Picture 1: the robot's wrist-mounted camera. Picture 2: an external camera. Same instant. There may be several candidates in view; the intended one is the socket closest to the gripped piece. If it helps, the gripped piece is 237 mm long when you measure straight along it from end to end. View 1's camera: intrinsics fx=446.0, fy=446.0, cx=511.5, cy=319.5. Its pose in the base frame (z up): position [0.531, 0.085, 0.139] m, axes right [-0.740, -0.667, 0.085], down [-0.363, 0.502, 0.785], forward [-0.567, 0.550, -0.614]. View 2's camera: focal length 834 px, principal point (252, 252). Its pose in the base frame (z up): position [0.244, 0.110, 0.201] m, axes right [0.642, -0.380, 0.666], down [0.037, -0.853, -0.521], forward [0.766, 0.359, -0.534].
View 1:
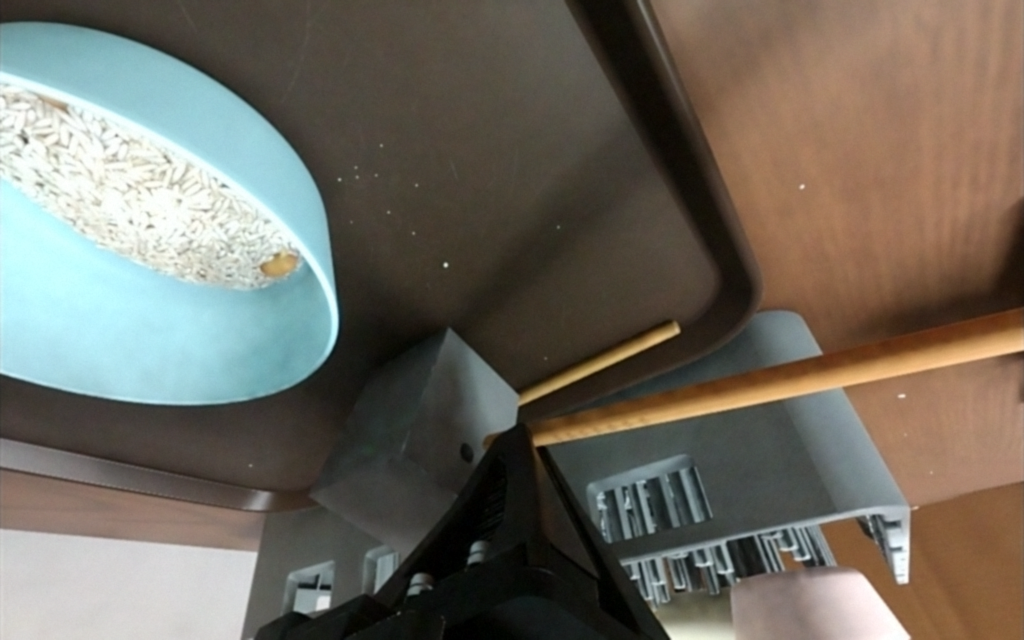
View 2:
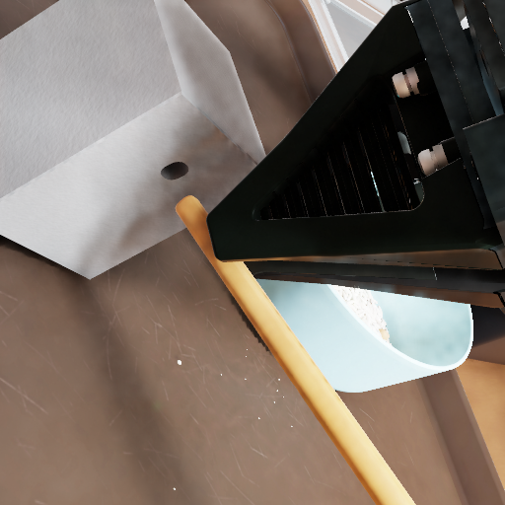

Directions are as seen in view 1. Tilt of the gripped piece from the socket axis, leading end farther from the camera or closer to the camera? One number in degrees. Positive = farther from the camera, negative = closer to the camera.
15

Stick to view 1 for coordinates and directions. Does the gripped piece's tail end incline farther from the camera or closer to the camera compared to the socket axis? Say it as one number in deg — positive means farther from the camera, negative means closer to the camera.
-15

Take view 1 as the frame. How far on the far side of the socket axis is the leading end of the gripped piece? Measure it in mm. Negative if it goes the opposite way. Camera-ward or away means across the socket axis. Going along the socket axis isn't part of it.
0
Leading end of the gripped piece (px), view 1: (488, 444)
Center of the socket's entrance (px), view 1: (467, 453)
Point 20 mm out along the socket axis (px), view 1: (503, 437)
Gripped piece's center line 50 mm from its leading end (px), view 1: (582, 424)
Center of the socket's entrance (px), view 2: (174, 171)
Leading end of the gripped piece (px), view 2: (185, 202)
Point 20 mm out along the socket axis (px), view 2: (190, 226)
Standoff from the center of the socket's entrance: 12 mm
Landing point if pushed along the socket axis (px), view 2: (175, 170)
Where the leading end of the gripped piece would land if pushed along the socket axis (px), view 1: (466, 453)
